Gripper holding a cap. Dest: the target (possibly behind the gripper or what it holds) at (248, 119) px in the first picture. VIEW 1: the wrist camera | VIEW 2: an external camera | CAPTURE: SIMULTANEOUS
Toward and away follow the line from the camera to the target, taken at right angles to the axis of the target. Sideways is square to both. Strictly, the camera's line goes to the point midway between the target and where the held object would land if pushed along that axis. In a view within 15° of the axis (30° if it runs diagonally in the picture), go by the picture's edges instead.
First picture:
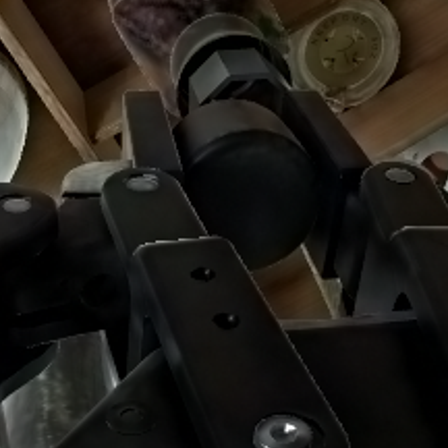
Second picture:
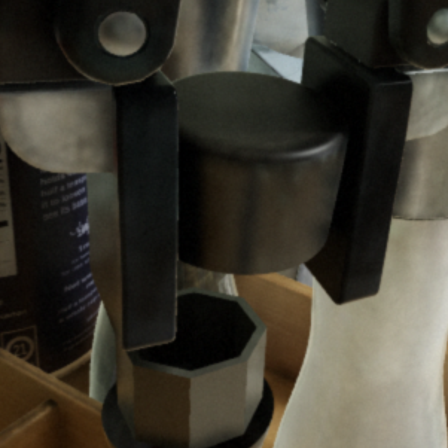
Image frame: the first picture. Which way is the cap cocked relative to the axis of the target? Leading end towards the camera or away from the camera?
away

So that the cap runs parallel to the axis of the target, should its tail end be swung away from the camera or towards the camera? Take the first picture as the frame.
away
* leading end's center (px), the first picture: (227,165)
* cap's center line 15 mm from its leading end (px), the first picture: (244,199)
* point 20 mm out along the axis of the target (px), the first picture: (271,164)
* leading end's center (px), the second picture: (240,219)
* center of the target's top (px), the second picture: (192,328)
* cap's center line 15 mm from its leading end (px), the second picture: (249,129)
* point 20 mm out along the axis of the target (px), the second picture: (194,212)
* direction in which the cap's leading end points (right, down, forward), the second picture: [-0.17, 0.86, 0.48]
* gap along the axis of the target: 17 mm
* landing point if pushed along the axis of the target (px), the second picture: (236,311)
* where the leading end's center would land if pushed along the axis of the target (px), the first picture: (212,127)

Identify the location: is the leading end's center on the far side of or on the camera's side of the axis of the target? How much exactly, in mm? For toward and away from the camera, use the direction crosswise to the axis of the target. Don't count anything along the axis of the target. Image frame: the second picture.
far side, 4 mm
